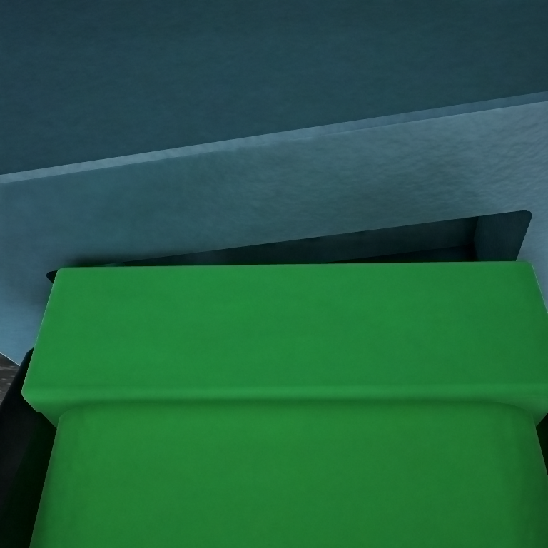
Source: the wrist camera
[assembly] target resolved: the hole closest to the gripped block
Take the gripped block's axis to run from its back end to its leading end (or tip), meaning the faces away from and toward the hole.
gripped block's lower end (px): (292, 323)
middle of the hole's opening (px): (293, 301)
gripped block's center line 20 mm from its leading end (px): (293, 453)
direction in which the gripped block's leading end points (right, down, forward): [0.01, -0.82, 0.58]
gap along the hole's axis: 5 mm
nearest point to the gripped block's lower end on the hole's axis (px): (295, 329)
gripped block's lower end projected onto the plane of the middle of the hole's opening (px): (290, 295)
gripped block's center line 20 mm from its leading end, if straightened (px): (300, 457)
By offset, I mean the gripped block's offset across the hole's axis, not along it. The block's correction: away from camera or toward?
Away from the camera.
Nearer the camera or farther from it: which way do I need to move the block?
Farther from it.
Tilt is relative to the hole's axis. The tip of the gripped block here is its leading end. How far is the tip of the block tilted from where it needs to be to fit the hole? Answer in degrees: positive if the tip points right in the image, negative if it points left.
+3°
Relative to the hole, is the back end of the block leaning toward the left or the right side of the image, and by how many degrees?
Toward the left side, 3 degrees
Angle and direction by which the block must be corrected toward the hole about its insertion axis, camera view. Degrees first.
8° counterclockwise
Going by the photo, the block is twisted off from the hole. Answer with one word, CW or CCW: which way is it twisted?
CW
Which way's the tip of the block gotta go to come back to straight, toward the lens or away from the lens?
Toward
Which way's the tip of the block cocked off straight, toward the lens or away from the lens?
Away
